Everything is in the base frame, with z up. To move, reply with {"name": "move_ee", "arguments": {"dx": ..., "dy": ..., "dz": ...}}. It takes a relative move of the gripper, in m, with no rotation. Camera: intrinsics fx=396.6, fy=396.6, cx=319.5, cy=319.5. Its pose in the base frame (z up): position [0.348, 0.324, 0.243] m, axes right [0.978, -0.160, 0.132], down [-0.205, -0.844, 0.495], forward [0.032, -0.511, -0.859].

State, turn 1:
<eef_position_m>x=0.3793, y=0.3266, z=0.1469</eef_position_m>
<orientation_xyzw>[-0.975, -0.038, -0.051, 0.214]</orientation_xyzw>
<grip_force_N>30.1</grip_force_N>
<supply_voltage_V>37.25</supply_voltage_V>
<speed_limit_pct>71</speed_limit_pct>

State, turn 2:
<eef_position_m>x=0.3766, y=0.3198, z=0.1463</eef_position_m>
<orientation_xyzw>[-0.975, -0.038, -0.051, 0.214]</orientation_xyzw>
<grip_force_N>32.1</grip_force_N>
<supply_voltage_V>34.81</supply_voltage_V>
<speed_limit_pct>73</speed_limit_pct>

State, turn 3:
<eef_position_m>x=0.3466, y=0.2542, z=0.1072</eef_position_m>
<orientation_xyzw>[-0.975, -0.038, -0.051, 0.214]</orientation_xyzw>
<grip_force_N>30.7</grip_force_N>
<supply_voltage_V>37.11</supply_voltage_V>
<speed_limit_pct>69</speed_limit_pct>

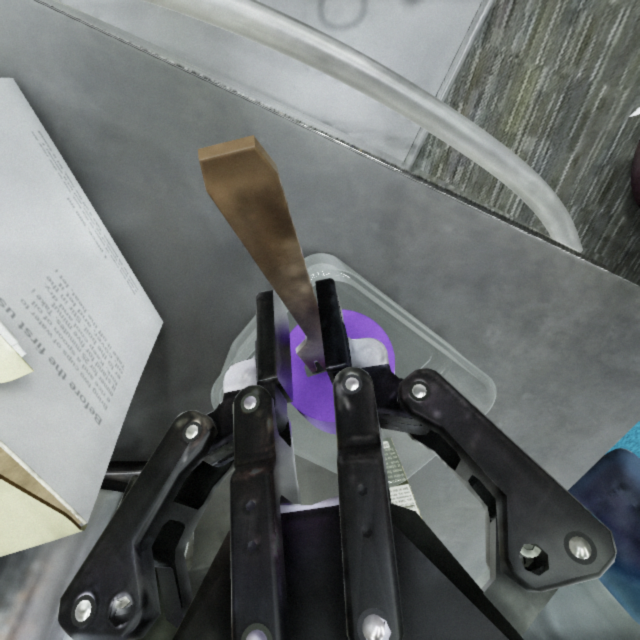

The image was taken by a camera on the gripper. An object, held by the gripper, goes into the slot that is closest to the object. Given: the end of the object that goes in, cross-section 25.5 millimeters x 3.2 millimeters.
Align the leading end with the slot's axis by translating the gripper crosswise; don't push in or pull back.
{"name": "move_ee", "arguments": {"dx": 0.0015, "dy": 0.0022, "dz": -0.0031}}
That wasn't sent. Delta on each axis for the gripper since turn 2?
x=-0.0300, y=-0.0656, z=-0.0391
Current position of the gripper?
x=0.3466, y=0.2542, z=0.1072
